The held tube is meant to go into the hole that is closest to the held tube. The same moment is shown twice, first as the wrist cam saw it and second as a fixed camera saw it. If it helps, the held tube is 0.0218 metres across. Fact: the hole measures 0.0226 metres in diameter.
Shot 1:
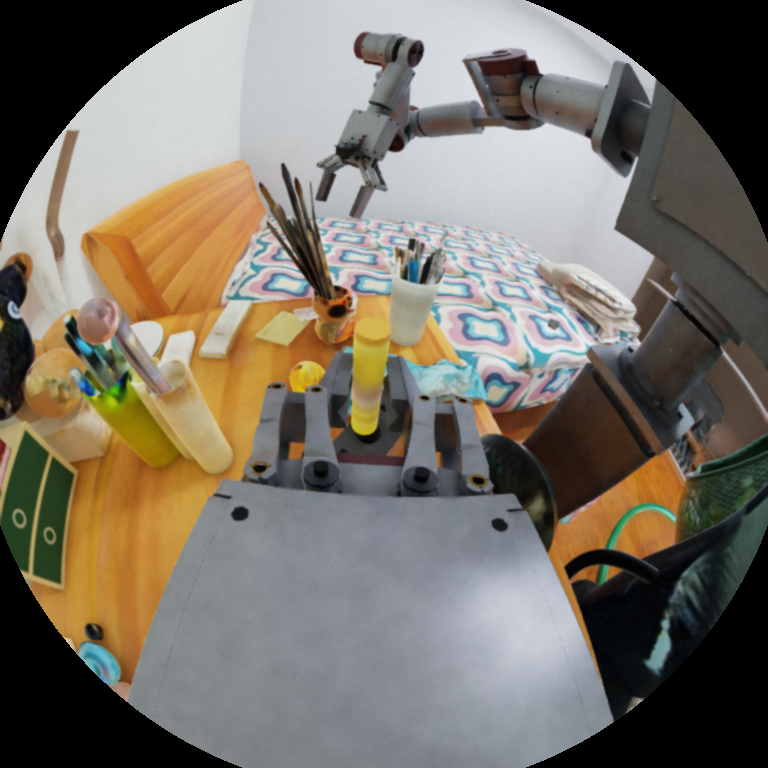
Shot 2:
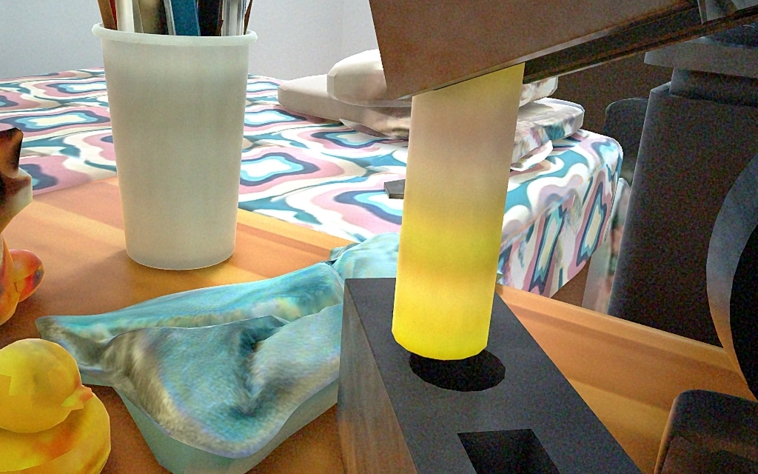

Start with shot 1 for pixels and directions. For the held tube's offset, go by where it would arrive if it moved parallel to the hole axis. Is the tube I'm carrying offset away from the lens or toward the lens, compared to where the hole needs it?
It's offset away from the lens.

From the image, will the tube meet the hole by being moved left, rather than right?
No

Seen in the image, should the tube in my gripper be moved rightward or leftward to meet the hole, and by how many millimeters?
Rightward, 4.3 mm

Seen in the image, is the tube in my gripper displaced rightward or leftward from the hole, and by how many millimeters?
Leftward, 4.3 mm
